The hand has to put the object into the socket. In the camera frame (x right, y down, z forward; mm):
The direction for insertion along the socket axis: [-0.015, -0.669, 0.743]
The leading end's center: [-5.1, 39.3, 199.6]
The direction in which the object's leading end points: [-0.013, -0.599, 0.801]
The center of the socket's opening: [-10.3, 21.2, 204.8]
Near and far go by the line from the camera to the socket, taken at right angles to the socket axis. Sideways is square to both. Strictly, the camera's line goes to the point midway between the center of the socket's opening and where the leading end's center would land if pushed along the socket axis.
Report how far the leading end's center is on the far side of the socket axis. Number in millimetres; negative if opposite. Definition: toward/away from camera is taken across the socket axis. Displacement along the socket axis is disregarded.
9.7

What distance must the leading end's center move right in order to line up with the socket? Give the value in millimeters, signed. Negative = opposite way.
-5.4

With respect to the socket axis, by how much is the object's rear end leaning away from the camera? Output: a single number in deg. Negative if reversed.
-5
